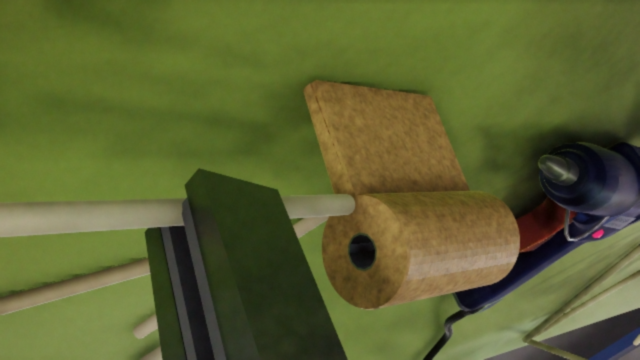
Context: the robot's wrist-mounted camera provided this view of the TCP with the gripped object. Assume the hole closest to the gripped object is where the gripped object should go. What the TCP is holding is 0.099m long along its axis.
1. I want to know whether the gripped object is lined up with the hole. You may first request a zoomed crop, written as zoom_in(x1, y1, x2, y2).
zoom_in(200, 90, 440, 330)
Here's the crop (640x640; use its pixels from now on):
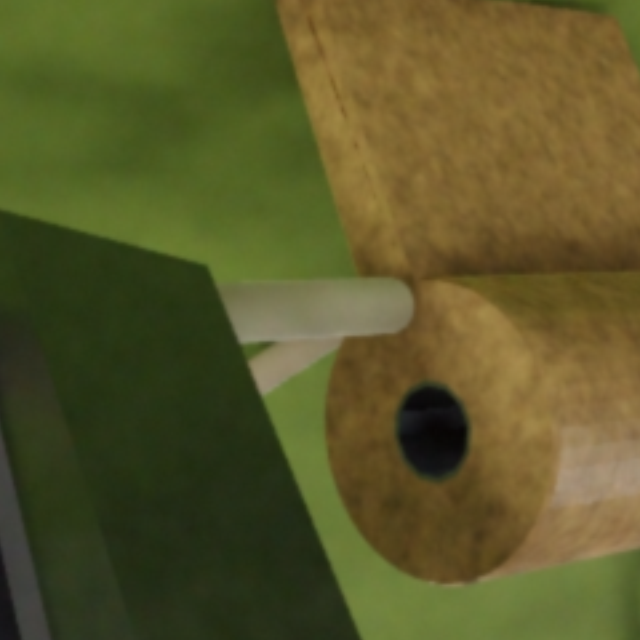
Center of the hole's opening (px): (432, 431)
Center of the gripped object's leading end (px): (395, 305)
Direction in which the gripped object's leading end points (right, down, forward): [0.62, 0.00, 0.78]
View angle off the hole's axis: 42°
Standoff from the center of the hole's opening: 2 mm
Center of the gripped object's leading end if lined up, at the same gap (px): (417, 433)
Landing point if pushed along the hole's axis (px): (410, 304)
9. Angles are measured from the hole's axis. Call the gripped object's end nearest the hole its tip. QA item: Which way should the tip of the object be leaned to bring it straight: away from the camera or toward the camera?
The tip should be leaned 6° toward the camera.
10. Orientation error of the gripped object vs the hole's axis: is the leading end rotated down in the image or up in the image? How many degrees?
0°
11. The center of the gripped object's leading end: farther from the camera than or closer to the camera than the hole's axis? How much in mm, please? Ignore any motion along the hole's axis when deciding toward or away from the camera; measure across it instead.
Farther, 1 mm
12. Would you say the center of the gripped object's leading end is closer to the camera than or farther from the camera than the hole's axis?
Farther
